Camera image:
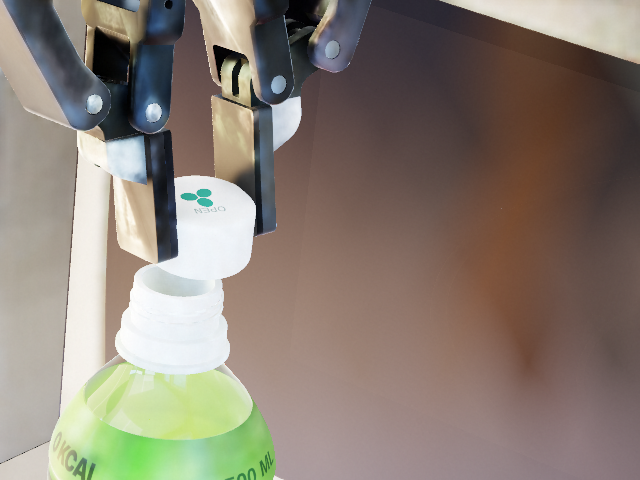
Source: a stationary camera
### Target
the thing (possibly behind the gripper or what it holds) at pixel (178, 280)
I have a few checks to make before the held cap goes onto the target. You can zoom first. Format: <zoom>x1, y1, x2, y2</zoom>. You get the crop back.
<zoom>80, 90, 320, 330</zoom>
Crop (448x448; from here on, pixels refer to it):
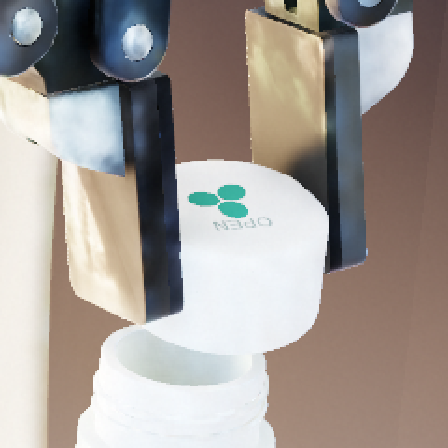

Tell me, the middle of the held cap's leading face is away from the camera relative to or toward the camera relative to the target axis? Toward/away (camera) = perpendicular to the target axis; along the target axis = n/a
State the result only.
Away

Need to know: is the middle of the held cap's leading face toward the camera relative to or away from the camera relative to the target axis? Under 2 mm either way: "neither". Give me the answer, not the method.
Away

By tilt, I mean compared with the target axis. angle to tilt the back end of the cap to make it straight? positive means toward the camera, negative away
-7°

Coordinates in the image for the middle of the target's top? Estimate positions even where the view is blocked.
[183, 354]

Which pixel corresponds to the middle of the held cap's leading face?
[219, 304]

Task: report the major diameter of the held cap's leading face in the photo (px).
197 px

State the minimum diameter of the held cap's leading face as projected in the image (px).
105 px

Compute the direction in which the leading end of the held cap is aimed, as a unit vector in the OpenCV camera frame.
[-0.12, 0.84, 0.52]

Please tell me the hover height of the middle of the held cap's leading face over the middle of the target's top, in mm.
5.5 mm

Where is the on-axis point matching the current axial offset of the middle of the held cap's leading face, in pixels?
[186, 322]

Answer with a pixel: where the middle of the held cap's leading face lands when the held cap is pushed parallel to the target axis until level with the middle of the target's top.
[216, 336]

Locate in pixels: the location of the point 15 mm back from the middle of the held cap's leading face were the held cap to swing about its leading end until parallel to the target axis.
[228, 214]
